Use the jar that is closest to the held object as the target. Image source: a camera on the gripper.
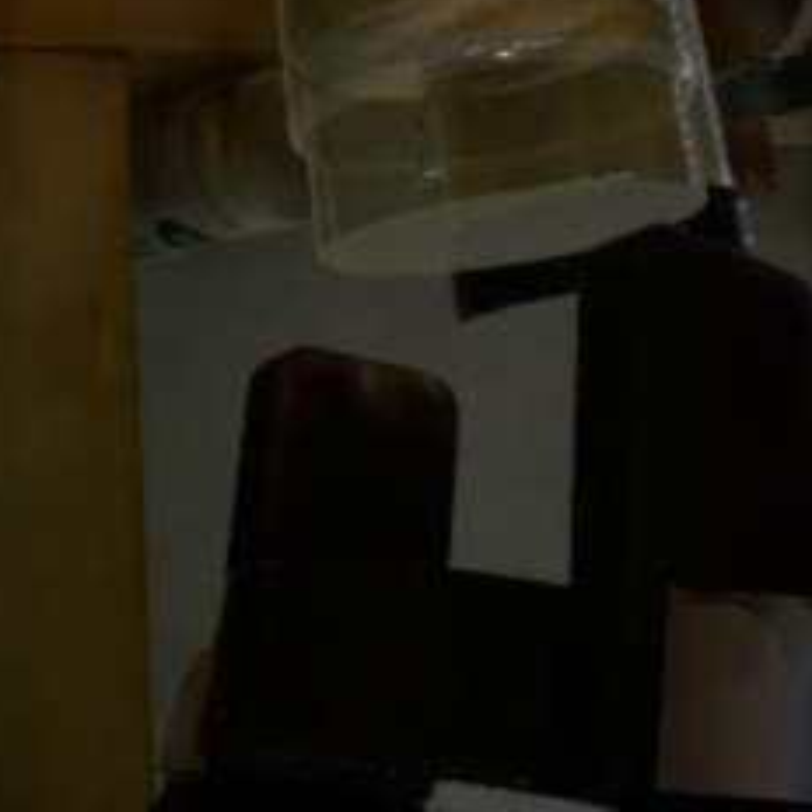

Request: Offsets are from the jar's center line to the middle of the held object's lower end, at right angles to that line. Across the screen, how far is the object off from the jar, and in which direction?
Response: 7 mm to the left
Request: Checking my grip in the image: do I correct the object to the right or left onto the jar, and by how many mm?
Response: Right, 7 mm
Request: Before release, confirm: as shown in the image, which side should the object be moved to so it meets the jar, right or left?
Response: Right
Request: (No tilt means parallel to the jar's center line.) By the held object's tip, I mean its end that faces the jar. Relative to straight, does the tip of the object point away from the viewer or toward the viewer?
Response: away
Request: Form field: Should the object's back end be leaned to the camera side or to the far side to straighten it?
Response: The back end should be leaned 13° to the far side.
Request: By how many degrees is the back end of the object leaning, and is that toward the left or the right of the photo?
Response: 16°, toward the left.
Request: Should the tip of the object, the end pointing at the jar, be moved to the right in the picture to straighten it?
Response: No
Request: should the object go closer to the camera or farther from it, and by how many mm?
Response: farther from the camera, 13 mm
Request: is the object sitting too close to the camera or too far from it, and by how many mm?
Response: too close to the camera, 13 mm
